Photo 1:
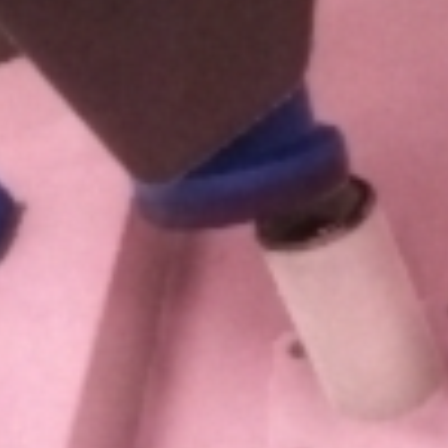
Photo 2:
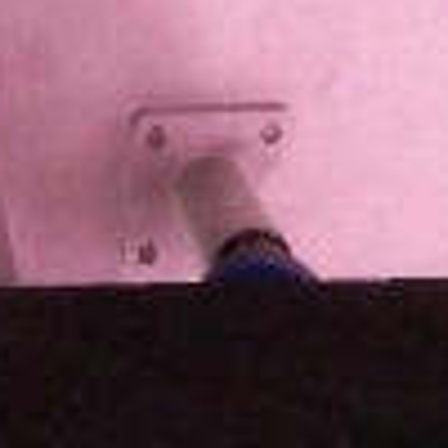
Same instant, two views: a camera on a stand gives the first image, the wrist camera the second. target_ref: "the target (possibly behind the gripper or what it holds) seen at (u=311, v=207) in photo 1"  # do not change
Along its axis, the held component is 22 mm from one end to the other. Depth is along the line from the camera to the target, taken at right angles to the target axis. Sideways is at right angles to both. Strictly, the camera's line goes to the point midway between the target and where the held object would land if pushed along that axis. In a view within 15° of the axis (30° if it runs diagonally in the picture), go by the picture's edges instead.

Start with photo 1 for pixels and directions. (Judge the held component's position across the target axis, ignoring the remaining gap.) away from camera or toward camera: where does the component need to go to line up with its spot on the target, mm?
toward camera, 0.7 mm
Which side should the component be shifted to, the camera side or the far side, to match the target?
The camera side, 0.7 mm.
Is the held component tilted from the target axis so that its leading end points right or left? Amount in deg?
Left, 11°
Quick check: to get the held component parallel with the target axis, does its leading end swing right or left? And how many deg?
Right, 11°
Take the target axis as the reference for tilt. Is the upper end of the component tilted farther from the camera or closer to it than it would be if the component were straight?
farther
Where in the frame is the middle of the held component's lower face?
(245, 198)
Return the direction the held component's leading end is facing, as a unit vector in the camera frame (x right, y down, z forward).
[0.23, 0.96, 0.14]
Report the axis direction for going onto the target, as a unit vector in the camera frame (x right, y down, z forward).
[0.42, 0.83, 0.36]
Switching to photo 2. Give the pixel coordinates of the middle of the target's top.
(254, 273)
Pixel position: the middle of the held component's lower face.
(260, 325)
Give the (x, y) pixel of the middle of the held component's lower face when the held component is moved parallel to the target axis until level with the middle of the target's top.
(253, 311)
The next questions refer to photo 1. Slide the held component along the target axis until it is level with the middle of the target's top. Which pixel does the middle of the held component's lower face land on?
(256, 224)
